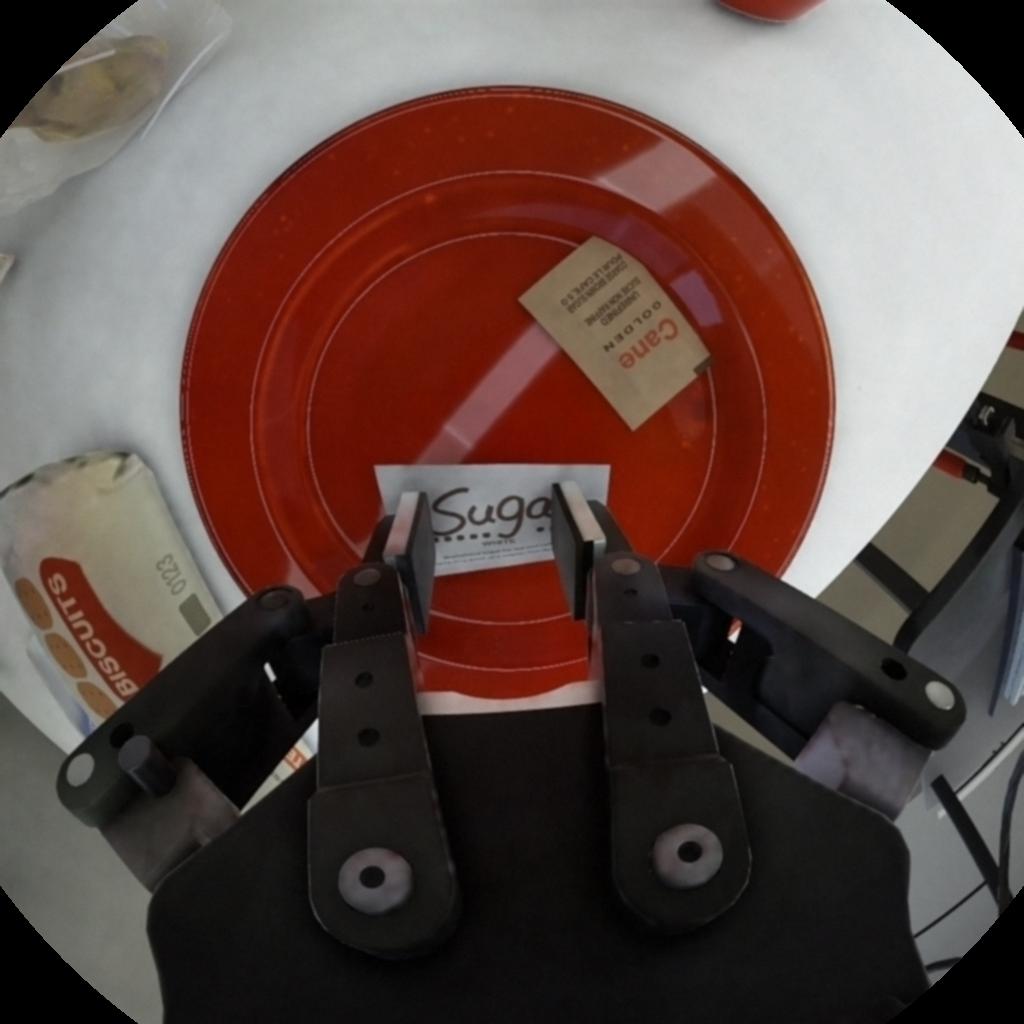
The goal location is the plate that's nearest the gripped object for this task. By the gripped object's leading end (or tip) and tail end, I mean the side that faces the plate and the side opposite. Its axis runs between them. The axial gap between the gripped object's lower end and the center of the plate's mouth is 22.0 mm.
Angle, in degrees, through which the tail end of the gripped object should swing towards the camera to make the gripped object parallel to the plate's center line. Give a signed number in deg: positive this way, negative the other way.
+12
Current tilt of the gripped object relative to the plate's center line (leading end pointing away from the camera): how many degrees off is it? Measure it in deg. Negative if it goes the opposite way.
-12
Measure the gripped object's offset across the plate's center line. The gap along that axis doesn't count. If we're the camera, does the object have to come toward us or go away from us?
toward us
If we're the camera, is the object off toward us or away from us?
away from us
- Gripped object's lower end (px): (494, 518)
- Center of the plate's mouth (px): (500, 460)
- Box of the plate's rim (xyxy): [183, 97, 811, 702]
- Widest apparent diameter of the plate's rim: 629 px
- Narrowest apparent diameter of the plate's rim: 601 px
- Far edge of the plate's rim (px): (505, 706)
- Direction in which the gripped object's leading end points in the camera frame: [-0.05, -0.61, 0.79]
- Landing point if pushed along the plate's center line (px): (494, 489)
